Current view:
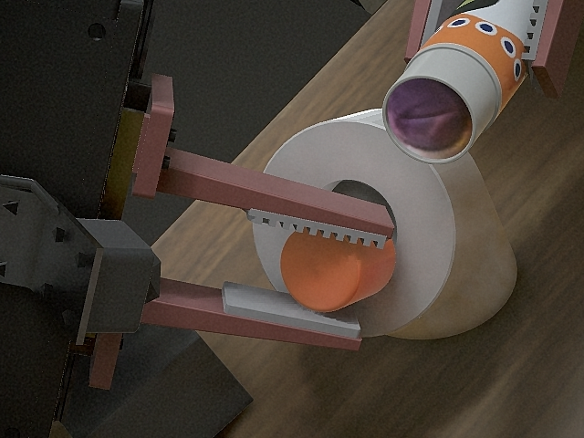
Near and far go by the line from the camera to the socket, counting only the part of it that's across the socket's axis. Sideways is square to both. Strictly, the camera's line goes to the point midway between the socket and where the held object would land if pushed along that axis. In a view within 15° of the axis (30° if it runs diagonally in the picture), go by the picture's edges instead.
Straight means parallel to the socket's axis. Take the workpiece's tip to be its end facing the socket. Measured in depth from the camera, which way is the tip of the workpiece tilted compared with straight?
Toward the camera
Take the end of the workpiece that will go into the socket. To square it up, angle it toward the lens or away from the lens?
Away from the lens
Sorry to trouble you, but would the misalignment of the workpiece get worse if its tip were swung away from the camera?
No
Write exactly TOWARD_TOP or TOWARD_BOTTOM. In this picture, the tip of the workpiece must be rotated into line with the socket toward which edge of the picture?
TOWARD_TOP
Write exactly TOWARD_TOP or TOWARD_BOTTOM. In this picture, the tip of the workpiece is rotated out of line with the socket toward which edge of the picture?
TOWARD_BOTTOM
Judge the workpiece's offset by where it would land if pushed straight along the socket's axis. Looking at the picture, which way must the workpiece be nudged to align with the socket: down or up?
Up
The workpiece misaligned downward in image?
Yes
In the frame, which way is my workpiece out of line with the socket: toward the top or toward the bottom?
bottom
